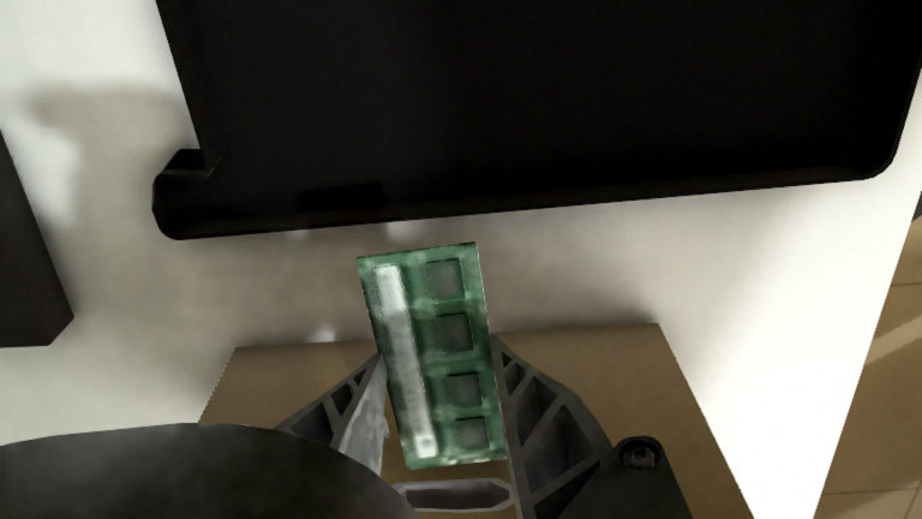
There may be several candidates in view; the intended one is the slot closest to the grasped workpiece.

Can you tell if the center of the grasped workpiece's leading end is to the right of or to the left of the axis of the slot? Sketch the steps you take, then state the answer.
Leading end at [457, 463], slot at [449, 496]
Gap along the axis ≈ 10.7 mm
Pushed straight in, it lands at [459, 489]
Its miss has a component of 10.8 px to the right
Scale that way ≈ 3.49 px/mm
Offset = 10.8 / 3.49 = 3.1 mm
So: right
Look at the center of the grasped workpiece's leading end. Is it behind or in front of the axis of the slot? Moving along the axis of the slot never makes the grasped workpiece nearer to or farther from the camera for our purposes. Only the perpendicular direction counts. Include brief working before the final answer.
Leading end at [457, 463], slot at [449, 496]
Gap along the axis ≈ 10.7 mm
Pushed straight in, it lands at [459, 489]
Its miss has a component of 5.5 px away from the viewer
Scale that way ≈ 2.9 px/mm
Offset = 5.5 / 2.9 = 1.9 mm
So: behind
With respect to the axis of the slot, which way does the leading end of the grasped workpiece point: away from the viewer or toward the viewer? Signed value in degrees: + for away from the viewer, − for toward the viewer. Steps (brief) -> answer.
If it were straight, the grasped workpiece would be seen about 41° from end-on
It's seen about 46° from end-on
Its tail end leans 46 - 41 = 5° away from the viewer, so its leading end points toward the viewer
So: -5
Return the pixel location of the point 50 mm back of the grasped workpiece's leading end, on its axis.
[427, 311]
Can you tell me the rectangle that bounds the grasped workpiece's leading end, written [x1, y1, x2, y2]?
[407, 456, 507, 470]
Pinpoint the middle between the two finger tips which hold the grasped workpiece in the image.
[442, 368]
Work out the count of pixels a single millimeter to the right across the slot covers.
3.5
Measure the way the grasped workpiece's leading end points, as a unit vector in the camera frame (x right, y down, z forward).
[0.14, 0.89, 0.44]
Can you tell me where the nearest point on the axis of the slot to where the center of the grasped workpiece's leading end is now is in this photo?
[446, 470]
